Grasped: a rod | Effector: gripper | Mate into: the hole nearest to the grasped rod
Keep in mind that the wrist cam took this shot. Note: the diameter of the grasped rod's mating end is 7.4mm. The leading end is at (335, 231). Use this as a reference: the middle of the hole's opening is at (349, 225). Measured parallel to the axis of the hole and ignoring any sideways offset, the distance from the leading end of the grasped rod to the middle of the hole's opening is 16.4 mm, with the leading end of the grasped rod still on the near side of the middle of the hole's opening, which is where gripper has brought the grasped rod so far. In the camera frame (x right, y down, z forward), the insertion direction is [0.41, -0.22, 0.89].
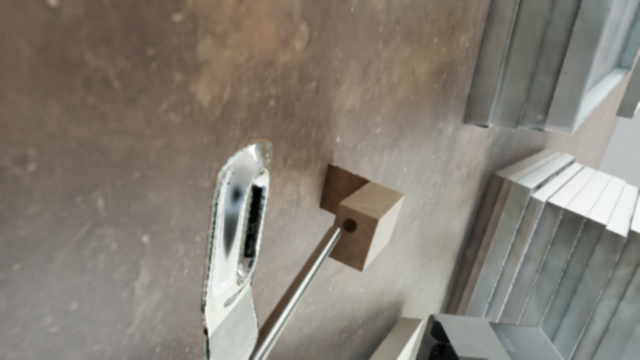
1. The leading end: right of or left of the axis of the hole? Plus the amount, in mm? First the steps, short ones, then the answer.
Leading end at (335, 231), hole at (349, 225)
Gap along the axis ≈ 16.4 mm
Pushed straight in, it lands at (346, 222)
Its miss has a component of 3.8 px left
Scale that way ≈ 1.65 px/mm
Offset = 3.8 / 1.65 = 2.3 mm
Final answer: Left, 2.3 mm

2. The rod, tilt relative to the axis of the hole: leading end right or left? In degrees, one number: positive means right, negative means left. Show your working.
Leading end at (335, 231)
50 mm back along its center line: (306, 276)
If it were straight, that would be at (292, 266)
The difference has a component of 13.3 px right
At about 2.04 px/mm, that's 13.3 / 2.04 = 6.5 mm
Its rear end leans asin(6.5 / 50) = 7° that way, so its leading end points left
Final answer: -7
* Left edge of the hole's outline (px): (342, 224)
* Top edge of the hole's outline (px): (349, 218)
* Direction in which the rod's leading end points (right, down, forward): [0.29, -0.30, 0.91]
